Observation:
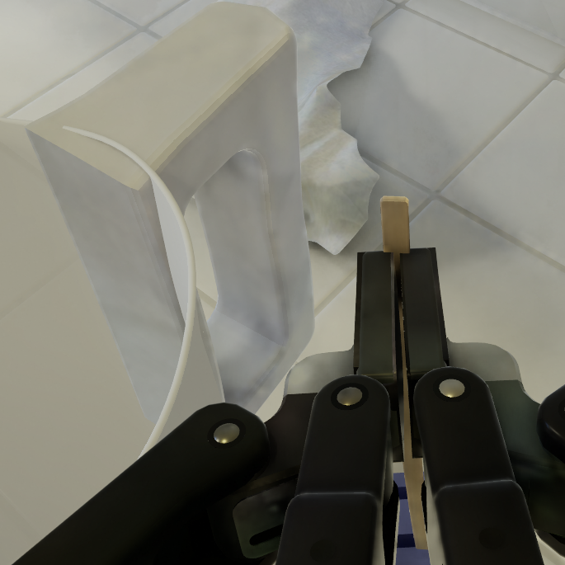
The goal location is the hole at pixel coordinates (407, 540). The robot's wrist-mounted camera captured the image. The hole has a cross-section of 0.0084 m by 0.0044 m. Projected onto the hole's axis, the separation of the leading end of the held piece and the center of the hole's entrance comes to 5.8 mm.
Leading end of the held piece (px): [423, 547]
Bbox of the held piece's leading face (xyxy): [415, 545, 431, 550]
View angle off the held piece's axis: 19°
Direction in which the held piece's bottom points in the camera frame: [0.05, 0.69, 0.72]
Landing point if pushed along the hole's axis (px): [423, 554]
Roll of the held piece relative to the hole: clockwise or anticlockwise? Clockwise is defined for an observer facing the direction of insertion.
Clockwise
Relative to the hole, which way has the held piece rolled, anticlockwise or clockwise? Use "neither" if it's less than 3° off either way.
Clockwise
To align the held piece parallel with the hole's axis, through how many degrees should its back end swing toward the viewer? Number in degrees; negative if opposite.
-1
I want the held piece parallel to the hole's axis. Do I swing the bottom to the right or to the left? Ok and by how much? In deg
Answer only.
Left, 1°
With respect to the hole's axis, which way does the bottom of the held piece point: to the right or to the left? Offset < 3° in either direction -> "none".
none
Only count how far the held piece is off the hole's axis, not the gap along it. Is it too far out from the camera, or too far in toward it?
Too far in toward the camera, 4.7 mm.
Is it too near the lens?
Yes
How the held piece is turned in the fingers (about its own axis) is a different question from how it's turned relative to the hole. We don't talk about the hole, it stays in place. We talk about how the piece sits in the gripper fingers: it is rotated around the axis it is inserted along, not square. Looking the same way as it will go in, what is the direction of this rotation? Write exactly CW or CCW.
CW
